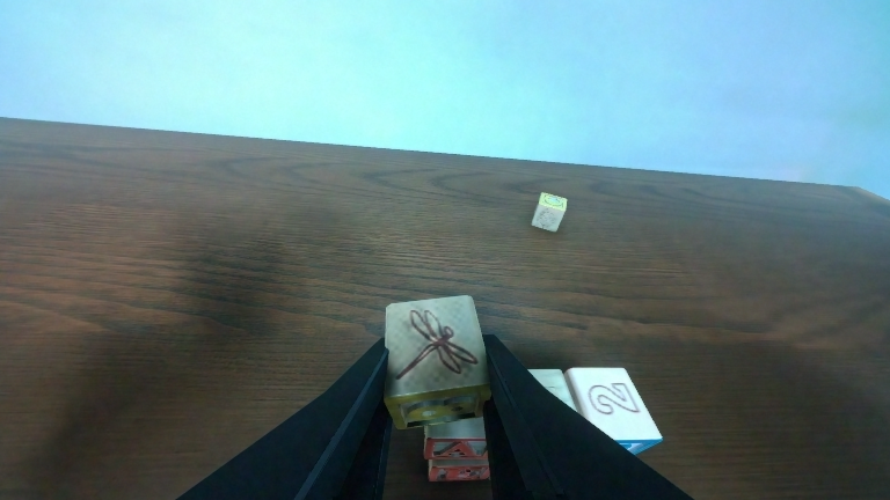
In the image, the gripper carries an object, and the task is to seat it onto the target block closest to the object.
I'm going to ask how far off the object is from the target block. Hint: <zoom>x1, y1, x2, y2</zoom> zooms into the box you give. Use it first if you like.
<zoom>330, 290, 540, 500</zoom>
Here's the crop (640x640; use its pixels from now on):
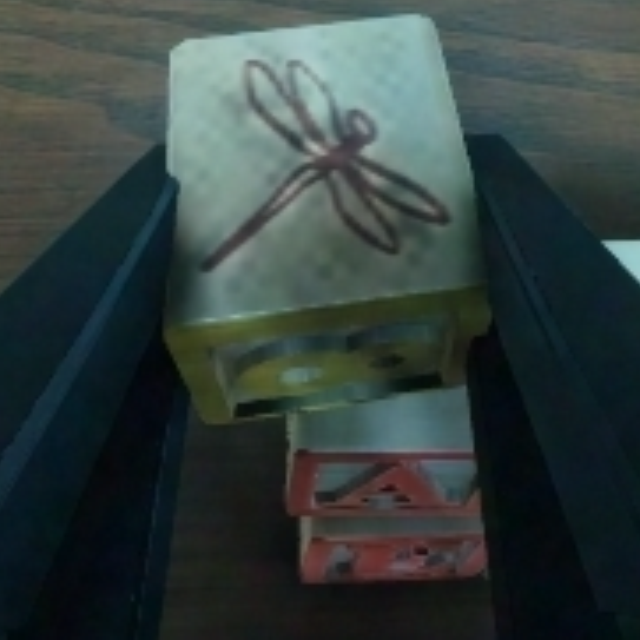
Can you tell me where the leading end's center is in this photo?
(326, 269)
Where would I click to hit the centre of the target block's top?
(406, 326)
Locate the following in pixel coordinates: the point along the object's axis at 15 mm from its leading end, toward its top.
(321, 214)
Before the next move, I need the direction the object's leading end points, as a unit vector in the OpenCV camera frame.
[0.01, 0.72, 0.69]
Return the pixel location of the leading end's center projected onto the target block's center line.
(426, 267)
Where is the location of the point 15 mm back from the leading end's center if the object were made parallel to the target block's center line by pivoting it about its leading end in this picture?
(336, 208)
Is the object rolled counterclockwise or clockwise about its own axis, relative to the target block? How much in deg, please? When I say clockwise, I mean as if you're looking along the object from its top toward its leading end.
6° counterclockwise
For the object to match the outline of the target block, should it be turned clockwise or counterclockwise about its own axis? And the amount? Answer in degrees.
6° clockwise
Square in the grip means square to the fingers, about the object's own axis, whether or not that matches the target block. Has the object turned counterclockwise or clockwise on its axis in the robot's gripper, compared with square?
Counterclockwise
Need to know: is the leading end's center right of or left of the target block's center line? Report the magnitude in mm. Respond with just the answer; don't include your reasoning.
12 mm left
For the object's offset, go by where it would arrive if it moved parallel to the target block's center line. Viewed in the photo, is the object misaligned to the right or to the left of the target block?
Left
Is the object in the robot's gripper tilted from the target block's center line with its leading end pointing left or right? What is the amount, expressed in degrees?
5° right
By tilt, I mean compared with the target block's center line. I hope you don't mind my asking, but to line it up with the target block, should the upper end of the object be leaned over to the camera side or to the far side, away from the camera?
Far side
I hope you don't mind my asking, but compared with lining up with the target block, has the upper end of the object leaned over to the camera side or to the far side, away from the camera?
Camera side
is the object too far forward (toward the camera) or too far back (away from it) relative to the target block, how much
too far forward, 4 mm
